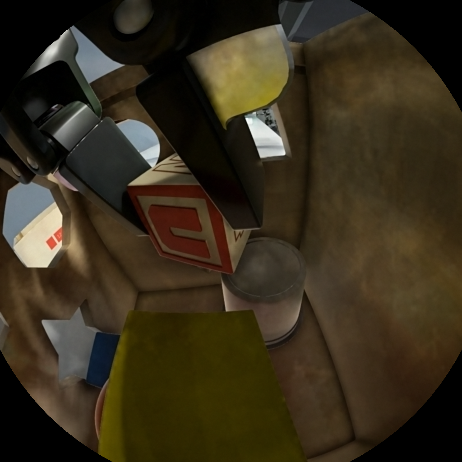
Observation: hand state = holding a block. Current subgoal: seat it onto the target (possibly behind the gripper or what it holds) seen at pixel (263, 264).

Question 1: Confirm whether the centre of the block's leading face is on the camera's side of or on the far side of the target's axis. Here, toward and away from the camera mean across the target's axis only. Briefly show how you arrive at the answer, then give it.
Bottom at [210, 236], target at [263, 264]
Gap along the axis ≈ 15.6 mm
Pushed straight on, it lands at [217, 263]
Its miss has a component of 7.2 px away from the camera
Scale that way ≈ 1.72 px/mm
Offset = 7.2 / 1.72 = 4.2 mm
=> far side

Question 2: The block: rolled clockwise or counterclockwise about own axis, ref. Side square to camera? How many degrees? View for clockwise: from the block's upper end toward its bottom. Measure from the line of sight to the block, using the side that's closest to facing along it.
clockwise, 35°

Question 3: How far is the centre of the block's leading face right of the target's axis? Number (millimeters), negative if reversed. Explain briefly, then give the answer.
Bottom at [210, 236], target at [263, 264]
Gap along the axis ≈ 15.6 mm
Pushed straight on, it lands at [217, 263]
Its miss has a component of 46.2 px left
Scale that way ≈ 2.33 px/mm
Offset = 46.2 / 2.33 = 19.8 mm
=> -19.8

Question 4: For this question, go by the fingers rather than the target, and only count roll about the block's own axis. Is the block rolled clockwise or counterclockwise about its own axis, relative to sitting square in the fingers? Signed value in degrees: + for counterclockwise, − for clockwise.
-5

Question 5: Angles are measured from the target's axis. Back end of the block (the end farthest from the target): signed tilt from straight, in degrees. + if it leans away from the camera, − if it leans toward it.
-4°

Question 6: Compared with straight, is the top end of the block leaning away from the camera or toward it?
Toward
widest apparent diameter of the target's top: 87 px
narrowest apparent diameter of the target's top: 66 px
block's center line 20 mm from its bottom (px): [197, 190]
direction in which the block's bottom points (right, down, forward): [0.13, 0.75, 0.65]
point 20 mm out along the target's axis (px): [263, 226]
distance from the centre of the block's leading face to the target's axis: 20.3 mm
